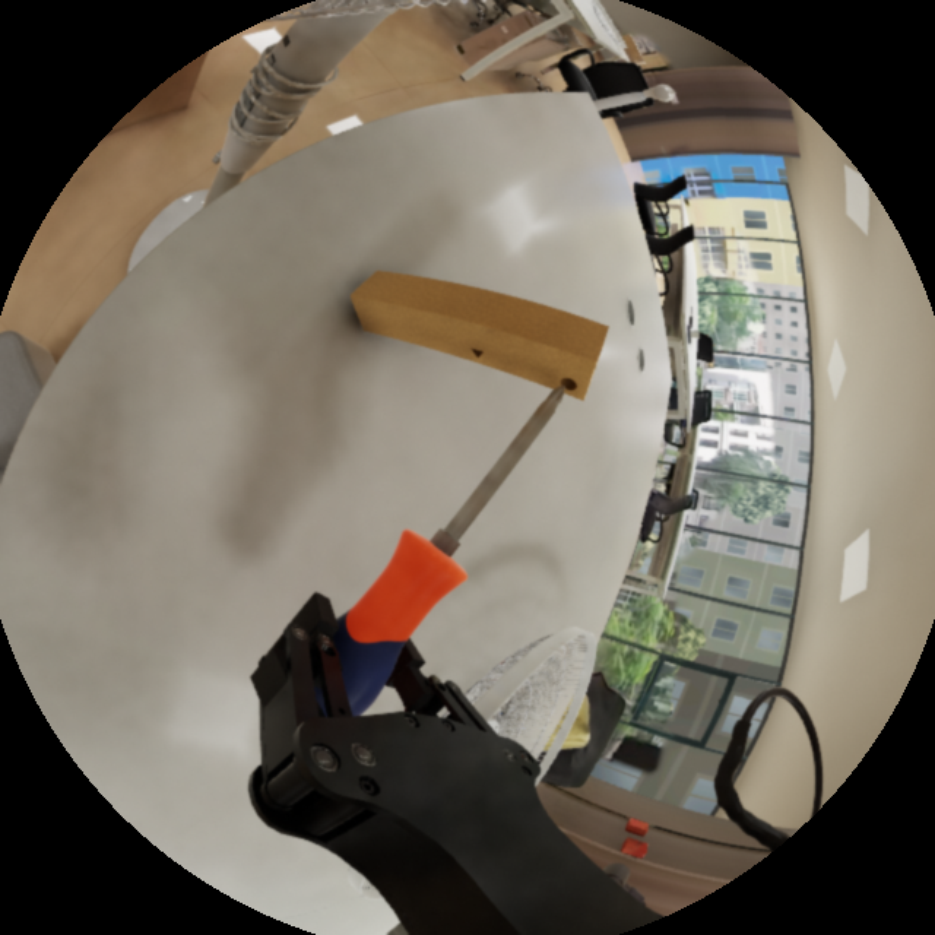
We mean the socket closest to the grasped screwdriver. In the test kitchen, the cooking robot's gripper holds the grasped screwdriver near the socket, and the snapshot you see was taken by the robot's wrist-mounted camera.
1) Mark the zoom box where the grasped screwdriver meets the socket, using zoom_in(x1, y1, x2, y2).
zoom_in(500, 320, 650, 470)
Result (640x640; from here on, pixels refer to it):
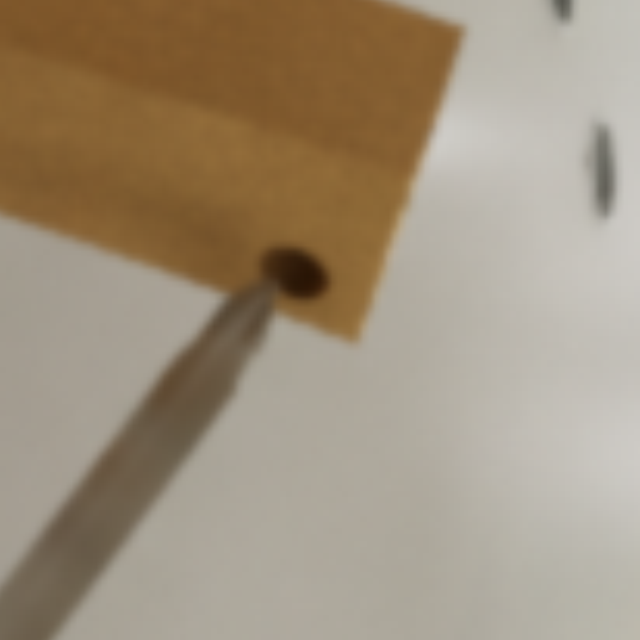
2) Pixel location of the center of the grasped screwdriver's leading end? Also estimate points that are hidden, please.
[272, 283]
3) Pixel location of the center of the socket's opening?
[293, 273]
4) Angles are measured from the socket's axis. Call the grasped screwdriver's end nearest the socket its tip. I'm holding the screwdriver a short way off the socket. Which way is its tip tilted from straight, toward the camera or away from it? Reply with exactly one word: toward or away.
toward
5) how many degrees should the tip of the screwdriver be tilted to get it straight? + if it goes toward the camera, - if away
-8°
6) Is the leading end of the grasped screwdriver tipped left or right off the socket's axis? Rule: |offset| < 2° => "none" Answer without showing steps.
Right
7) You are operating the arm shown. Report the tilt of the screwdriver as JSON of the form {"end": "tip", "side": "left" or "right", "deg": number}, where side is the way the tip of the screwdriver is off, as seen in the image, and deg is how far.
{"end": "tip", "side": "right", "deg": 11}
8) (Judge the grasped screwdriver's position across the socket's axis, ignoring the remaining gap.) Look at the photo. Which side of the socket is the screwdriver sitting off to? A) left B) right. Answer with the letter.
A
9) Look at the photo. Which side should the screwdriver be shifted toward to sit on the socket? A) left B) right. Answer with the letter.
B
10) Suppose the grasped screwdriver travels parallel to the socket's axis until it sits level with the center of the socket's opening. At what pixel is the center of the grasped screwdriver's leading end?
[284, 254]
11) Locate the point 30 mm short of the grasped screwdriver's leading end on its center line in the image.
[103, 512]
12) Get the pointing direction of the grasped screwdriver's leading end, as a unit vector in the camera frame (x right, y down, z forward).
[0.61, -0.77, 0.18]
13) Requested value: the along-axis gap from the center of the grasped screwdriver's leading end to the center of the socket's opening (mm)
4.1 mm
